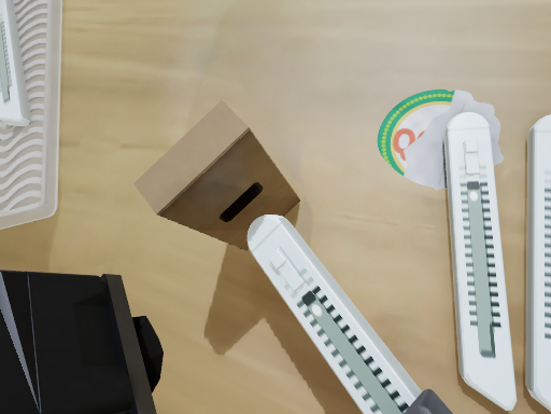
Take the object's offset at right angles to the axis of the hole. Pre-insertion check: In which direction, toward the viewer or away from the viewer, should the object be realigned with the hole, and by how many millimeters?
Toward the viewer, 4.9 mm
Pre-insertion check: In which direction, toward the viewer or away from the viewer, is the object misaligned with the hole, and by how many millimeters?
Away from the viewer, 4.9 mm
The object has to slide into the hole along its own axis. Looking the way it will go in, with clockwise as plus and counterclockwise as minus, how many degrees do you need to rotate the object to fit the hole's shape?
+18°
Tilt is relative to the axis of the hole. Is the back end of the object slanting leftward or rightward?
It slants leftward.
